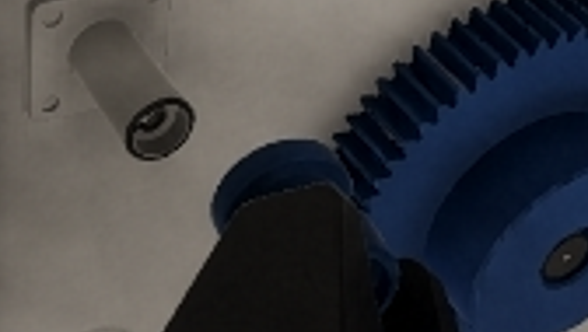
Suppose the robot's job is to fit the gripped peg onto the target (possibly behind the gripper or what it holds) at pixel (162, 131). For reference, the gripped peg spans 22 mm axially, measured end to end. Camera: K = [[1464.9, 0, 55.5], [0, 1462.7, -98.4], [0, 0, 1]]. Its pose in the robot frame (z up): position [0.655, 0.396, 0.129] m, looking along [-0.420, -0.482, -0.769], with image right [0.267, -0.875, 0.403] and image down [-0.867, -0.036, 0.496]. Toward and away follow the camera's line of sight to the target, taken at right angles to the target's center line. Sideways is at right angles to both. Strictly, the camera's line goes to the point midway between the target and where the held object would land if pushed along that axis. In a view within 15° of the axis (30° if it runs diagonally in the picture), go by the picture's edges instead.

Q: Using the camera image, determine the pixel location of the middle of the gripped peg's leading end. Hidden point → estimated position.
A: (275, 189)
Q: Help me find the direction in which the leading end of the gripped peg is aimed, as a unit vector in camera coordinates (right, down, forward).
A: [-0.27, -0.52, 0.81]
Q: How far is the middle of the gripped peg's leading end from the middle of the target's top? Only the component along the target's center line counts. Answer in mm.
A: 13.7 mm
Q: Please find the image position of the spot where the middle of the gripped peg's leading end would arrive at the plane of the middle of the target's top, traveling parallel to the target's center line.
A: (209, 108)
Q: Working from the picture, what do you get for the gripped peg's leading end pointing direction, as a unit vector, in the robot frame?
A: [0.04, -0.14, -0.99]
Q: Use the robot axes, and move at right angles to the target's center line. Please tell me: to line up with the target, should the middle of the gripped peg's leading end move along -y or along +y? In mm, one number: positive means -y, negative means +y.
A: -5.1
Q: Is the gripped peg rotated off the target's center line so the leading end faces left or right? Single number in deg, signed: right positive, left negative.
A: +7
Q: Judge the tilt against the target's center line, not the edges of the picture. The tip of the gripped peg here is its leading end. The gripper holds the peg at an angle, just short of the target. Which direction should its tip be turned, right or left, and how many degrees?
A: Left, 7 degrees
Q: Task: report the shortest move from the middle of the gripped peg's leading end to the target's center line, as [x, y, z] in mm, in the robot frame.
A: [-3.0, 5.1, 0.0]
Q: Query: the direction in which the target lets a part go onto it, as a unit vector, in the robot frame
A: [0.00, 0.00, -1.00]
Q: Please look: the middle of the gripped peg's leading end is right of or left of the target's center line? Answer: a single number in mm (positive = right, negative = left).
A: +5.6
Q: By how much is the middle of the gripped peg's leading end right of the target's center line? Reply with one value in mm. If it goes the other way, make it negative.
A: +5.6
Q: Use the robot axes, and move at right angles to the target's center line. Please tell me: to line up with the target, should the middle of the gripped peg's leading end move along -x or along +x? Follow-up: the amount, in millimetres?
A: -x, 3.0 mm
